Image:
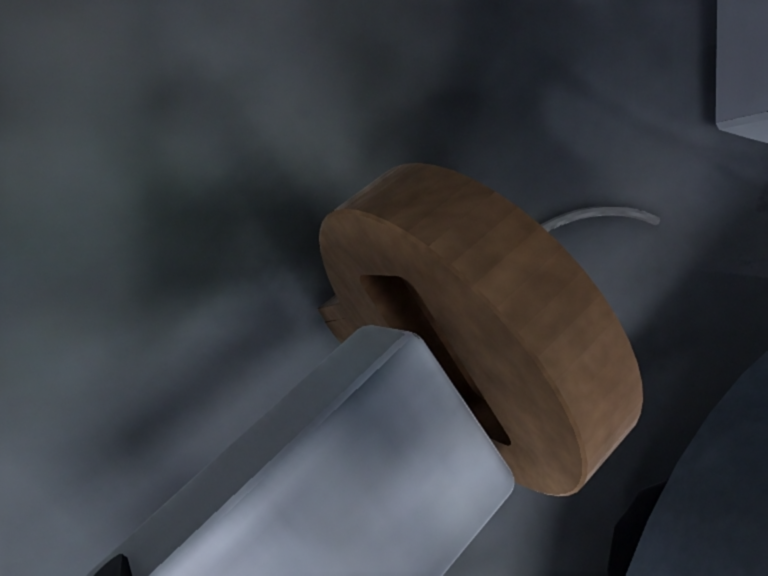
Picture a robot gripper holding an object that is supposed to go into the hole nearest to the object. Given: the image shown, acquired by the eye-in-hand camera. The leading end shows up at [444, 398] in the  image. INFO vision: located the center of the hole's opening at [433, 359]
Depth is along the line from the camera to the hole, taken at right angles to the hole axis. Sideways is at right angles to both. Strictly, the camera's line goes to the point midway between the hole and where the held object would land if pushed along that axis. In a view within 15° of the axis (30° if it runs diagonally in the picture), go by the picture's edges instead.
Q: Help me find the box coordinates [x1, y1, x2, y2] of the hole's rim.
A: [354, 273, 517, 451]
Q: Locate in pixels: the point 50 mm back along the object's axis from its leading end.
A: [308, 540]
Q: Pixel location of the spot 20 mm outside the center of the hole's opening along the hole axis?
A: [381, 406]
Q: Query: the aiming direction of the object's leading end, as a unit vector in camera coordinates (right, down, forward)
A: [0.70, -0.62, 0.36]
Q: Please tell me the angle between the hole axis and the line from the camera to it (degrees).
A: 71°
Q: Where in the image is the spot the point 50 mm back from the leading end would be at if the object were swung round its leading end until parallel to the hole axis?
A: [302, 533]
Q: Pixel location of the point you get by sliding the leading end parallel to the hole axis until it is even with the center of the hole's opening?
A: [457, 385]
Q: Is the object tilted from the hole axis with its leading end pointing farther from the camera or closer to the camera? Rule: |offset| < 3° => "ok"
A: ok
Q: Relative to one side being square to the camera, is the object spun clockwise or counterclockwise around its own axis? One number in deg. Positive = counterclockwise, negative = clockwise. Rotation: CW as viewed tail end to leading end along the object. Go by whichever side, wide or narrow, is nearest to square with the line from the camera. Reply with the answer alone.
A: -32
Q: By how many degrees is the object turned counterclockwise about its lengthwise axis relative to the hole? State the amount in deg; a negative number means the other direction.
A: -1
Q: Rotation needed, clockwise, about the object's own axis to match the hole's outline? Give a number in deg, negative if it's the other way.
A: -1
